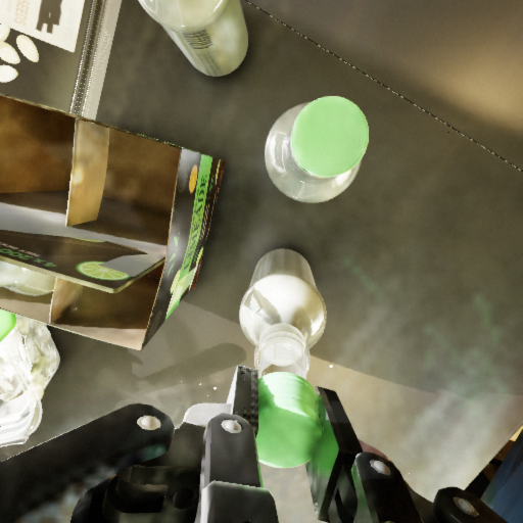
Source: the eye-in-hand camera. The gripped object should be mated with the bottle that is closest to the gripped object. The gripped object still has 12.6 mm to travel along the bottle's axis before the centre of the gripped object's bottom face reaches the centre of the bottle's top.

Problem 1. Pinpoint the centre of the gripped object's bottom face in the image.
(282, 400)
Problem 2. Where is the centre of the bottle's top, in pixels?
(281, 380)
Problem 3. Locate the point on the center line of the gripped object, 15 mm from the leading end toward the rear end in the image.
(282, 433)
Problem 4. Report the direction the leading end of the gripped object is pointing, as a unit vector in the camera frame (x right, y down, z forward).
[0.05, -0.33, 0.94]
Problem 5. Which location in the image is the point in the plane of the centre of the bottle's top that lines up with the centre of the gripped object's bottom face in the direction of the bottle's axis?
(282, 380)
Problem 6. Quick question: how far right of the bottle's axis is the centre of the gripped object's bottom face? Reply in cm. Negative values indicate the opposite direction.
0.0
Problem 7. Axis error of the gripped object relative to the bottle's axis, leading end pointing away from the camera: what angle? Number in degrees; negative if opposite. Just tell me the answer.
-6
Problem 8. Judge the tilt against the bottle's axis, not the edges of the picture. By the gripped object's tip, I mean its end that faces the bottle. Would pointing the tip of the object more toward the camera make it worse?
Yes
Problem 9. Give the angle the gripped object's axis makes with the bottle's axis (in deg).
6°
